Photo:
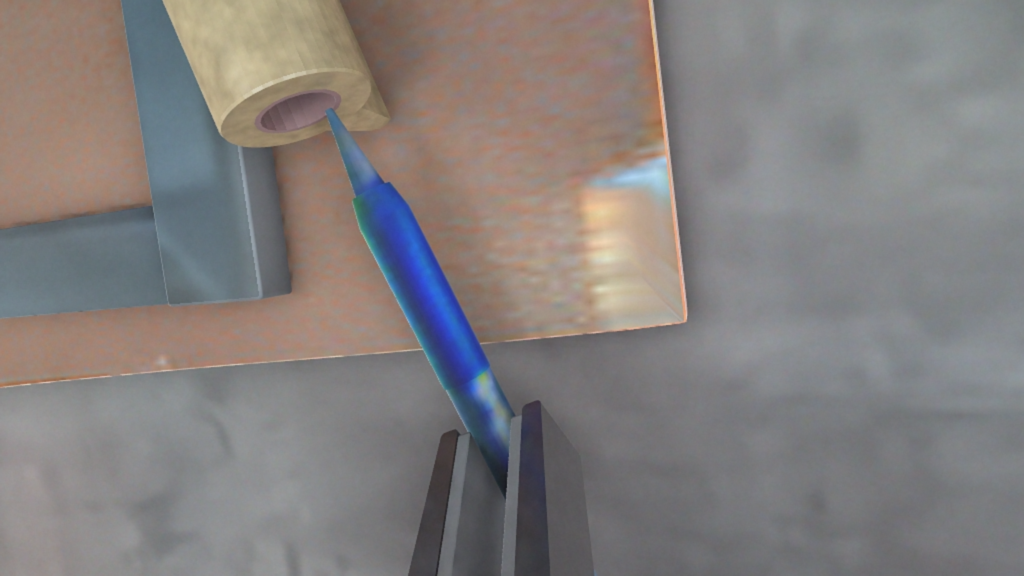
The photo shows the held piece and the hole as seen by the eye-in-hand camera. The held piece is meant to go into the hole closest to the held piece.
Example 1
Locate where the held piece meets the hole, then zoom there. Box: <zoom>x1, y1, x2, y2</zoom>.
<zoom>220, 10, 490, 280</zoom>
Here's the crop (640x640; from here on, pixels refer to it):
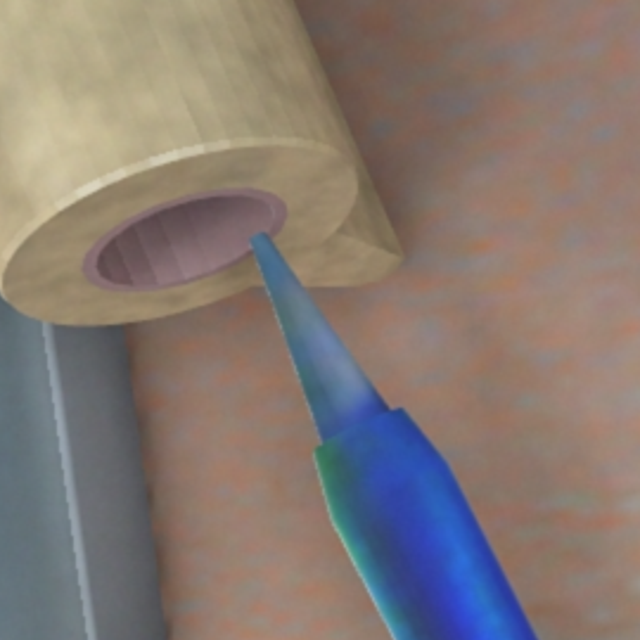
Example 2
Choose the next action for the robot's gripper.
Swing the held piece's rear end 4 deg left and 7 deg towards the camera, pivoting on its leading end. Shift the held piece 5.6 mm left. Then guide it straight in.
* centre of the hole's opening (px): (187, 242)
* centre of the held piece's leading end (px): (257, 236)
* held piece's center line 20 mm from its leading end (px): (366, 445)
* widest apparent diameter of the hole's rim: 185 px
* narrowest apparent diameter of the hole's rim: 73 px
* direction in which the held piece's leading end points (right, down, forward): [-0.44, -0.89, -0.12]
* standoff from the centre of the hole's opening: 0.9 mm
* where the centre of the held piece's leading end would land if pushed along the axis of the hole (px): (253, 227)
